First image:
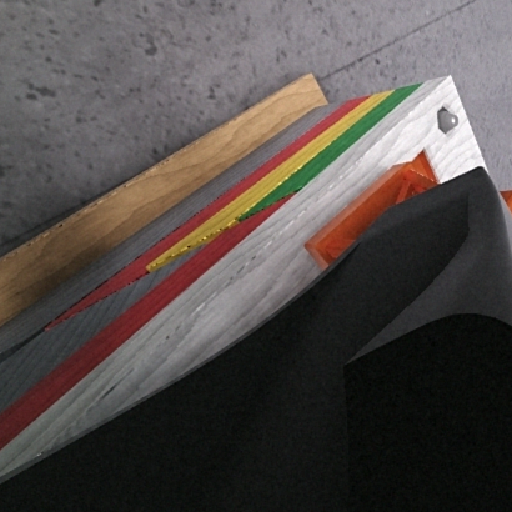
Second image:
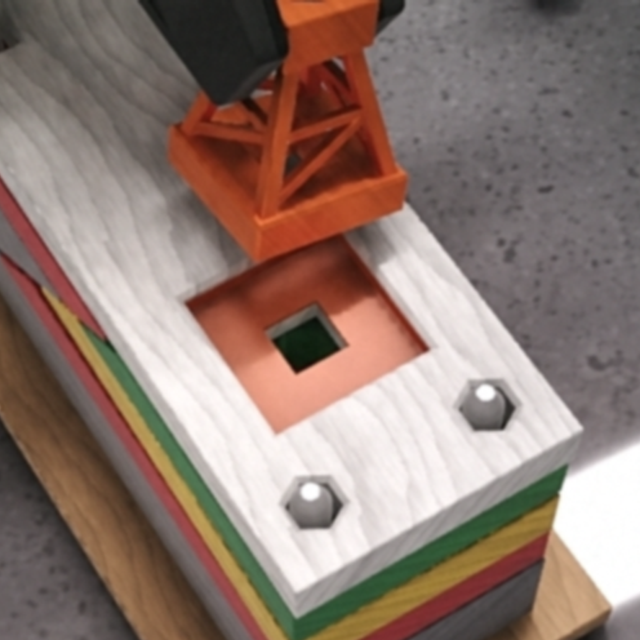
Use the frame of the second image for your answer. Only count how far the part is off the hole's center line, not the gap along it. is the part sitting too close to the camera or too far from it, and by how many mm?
too far from the camera, 22.8 mm

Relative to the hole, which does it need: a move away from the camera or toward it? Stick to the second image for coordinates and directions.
toward

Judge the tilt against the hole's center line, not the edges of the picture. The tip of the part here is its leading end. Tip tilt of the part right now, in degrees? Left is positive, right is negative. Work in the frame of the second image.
+6°

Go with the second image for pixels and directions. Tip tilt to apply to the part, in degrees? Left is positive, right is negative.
-6°

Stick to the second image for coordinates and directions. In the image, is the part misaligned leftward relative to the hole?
Yes

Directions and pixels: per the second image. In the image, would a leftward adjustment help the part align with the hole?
No

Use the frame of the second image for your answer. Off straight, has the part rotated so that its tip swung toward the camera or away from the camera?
Toward the camera

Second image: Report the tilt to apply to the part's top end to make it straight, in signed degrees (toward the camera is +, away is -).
+15°

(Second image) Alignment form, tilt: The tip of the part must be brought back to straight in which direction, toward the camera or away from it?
The tip must be brought back 15° away from the camera.
